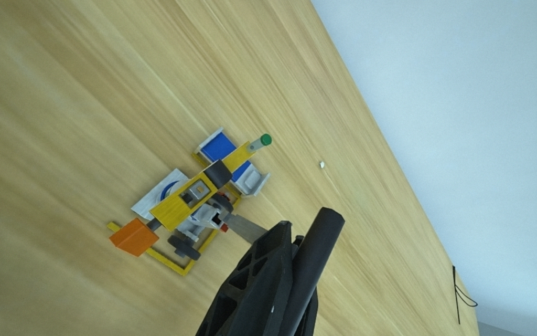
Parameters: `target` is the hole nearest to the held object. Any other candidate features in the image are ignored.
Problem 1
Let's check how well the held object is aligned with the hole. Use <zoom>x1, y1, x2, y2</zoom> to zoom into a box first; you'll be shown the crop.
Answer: <zoom>170, 150, 270, 250</zoom>
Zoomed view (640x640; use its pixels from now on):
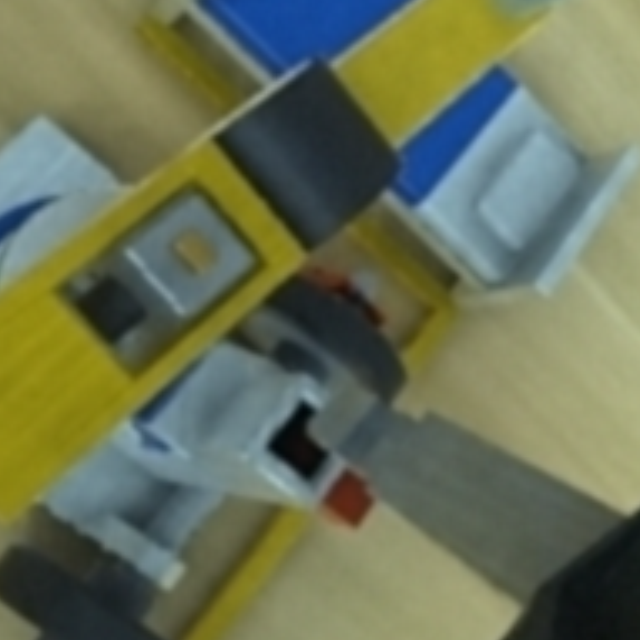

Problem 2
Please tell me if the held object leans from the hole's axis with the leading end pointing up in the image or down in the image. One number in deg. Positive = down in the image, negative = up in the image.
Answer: -12.8

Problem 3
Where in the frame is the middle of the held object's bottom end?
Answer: (337, 417)

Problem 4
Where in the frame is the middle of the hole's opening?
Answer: (308, 440)

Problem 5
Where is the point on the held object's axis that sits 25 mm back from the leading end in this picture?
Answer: (409, 463)

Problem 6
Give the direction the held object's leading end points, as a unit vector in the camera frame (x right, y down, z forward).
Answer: [-0.60, -0.01, 0.80]

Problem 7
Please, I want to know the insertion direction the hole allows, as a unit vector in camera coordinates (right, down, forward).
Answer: [-0.59, 0.21, 0.78]

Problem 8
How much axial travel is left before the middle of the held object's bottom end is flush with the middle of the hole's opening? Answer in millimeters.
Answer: 11 mm

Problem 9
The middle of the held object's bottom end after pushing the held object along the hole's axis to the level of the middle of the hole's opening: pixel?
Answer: (310, 416)
